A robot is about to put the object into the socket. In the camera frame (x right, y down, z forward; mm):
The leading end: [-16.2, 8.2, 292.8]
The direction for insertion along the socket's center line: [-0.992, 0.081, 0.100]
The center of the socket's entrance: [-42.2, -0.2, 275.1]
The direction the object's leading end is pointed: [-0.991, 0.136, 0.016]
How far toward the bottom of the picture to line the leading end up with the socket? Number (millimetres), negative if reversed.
-10
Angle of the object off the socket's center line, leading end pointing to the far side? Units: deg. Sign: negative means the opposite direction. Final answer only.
-5
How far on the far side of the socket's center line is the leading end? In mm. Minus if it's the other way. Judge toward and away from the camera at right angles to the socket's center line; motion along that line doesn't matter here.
20
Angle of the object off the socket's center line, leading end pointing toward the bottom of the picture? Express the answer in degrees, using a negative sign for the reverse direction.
3
